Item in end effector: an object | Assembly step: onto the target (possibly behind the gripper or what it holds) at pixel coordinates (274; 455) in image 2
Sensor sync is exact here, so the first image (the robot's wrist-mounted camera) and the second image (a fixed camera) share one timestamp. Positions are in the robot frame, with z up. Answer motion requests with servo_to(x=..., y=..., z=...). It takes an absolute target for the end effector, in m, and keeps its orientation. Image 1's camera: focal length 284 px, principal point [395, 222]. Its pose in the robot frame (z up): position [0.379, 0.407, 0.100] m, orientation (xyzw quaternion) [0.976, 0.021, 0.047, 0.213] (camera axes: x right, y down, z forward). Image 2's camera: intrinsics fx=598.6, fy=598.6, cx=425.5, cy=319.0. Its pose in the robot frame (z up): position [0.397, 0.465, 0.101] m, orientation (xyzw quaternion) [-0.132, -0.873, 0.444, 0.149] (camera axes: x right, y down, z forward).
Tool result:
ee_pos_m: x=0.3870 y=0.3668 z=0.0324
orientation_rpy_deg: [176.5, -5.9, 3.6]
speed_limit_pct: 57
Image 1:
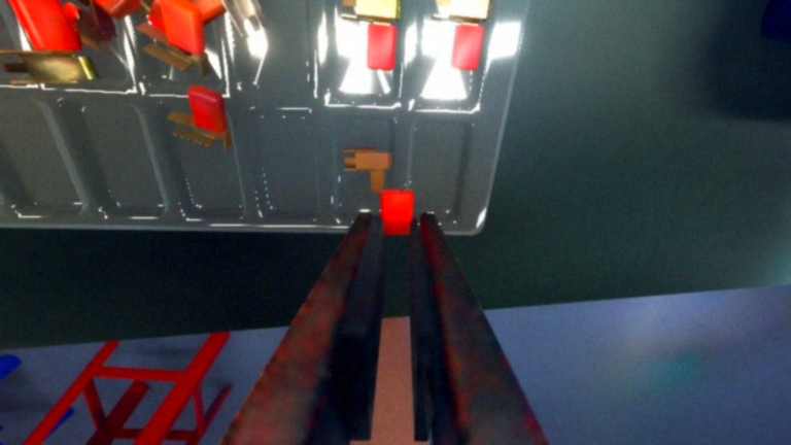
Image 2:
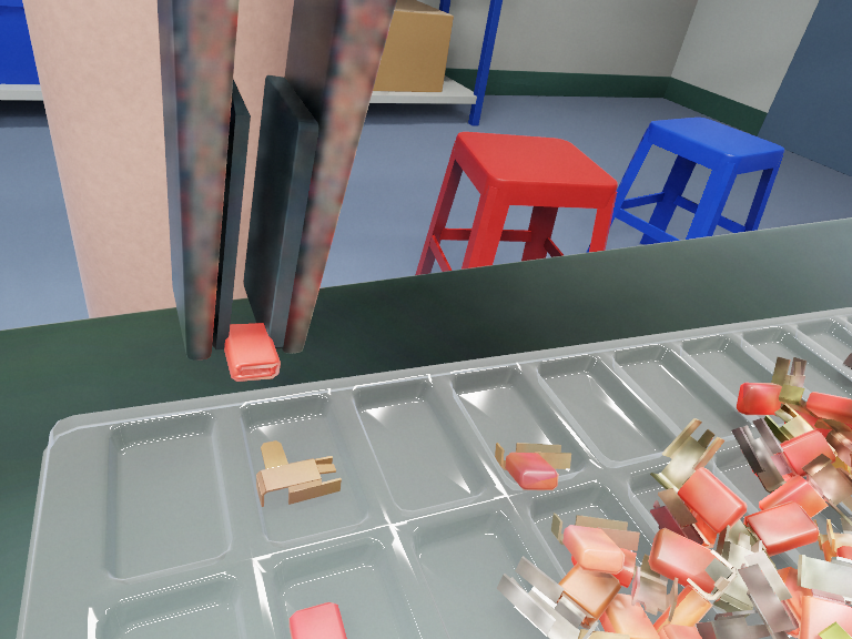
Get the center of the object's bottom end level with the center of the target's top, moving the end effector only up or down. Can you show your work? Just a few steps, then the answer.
Now at x=0.3870 y=0.3668 z=0.0324
Move by x=0.0000 y=0.0000 z=-0.0261
x: 0.3870 + 0.0000 = 0.3870
y: 0.3668 + 0.0000 = 0.3668
z: 0.0324 - 0.0261 = 0.0063
=> servo_to(x=0.3870, y=0.3668, z=0.0063)
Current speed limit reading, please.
57%
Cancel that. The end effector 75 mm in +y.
servo_to(x=0.3870, y=0.4418, z=0.0324)
